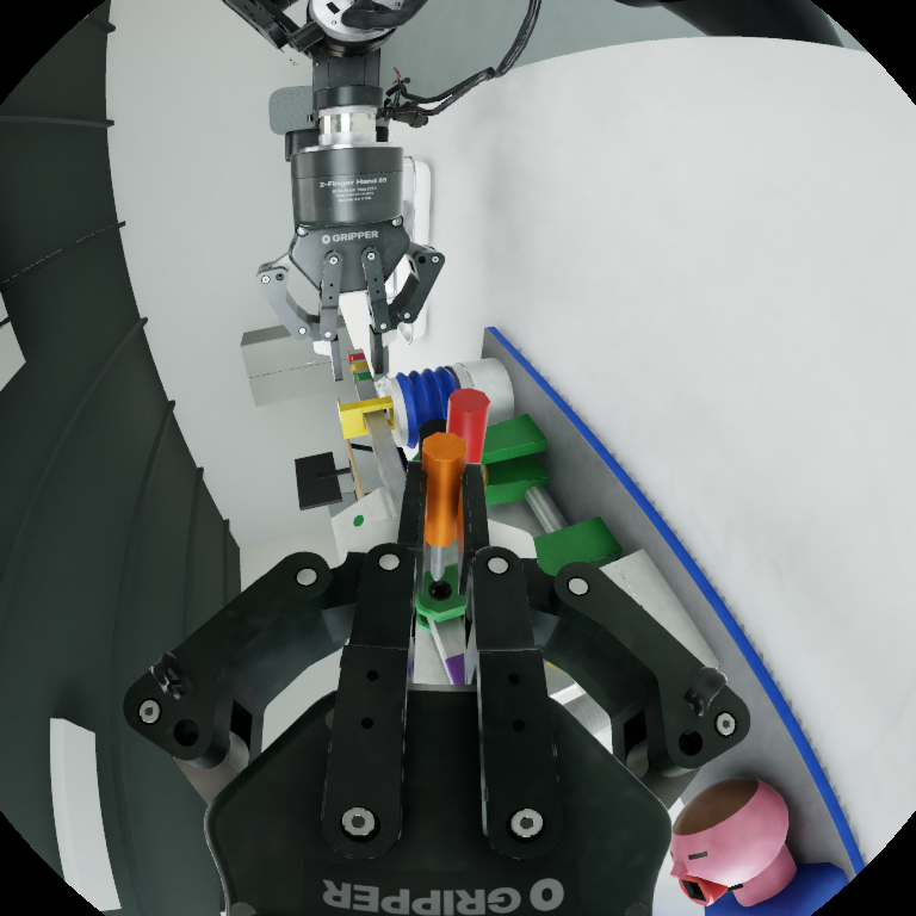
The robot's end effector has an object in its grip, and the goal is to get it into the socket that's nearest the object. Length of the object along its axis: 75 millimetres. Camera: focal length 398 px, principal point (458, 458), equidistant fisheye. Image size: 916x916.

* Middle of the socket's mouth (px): (440, 590)
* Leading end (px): (437, 578)
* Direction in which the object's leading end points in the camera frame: [-0.07, 0.75, 0.66]
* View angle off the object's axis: 31°
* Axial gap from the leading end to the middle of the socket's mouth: 7.4 mm
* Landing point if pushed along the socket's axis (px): (436, 585)
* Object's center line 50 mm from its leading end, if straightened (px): (442, 508)
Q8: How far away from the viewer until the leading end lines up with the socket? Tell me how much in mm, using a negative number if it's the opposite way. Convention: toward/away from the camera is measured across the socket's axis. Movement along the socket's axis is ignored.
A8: -2.2
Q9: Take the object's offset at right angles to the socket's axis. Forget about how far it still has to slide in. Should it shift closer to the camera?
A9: Yes
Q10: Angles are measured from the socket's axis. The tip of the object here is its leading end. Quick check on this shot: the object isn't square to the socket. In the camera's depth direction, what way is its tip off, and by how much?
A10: Toward the camera, 3°
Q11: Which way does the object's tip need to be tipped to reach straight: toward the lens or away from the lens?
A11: Away from the lens, by 3°.
